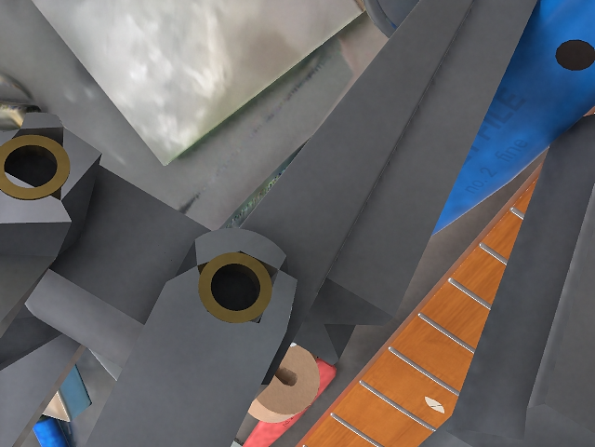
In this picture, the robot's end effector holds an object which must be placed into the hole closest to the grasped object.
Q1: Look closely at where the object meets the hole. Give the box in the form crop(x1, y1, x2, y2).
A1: crop(220, 300, 330, 410)
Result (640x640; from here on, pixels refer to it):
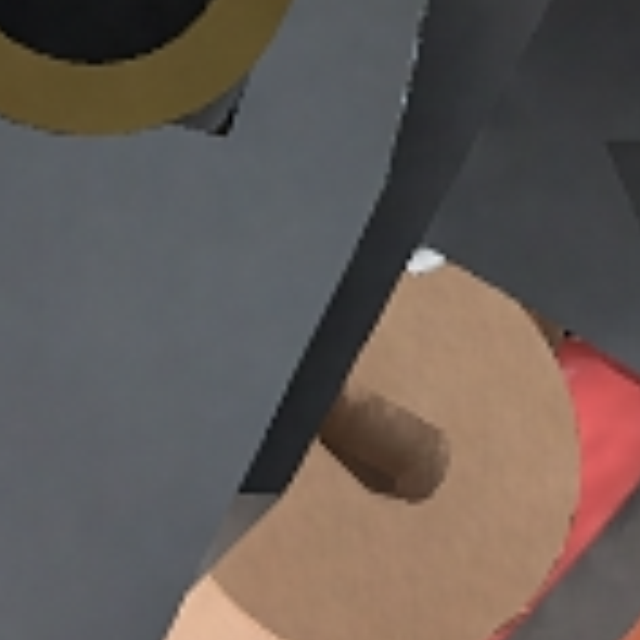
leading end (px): x=409, y=260
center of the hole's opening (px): x=375, y=443
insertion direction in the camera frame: [-0.29, 0.43, 0.85]
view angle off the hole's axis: 20°
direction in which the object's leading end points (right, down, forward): [-0.23, 0.41, 0.88]
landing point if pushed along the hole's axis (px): x=293, y=368
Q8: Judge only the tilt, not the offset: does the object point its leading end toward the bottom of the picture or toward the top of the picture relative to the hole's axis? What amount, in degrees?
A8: Hard to tell from this view: somewhere between 33° up and 8° down. A closer look or another angle would help.
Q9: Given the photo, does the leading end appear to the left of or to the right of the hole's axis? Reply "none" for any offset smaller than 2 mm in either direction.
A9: left
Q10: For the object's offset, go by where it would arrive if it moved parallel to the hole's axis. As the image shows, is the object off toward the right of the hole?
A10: No
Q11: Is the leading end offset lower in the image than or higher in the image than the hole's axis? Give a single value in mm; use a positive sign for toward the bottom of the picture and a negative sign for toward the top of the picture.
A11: -5.3
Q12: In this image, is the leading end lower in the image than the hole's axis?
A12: no
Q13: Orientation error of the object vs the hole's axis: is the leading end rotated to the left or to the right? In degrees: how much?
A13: Hard to tell from this view: probably between 33° left and 8° right. A closer look or another angle would help.
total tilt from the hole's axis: 4°
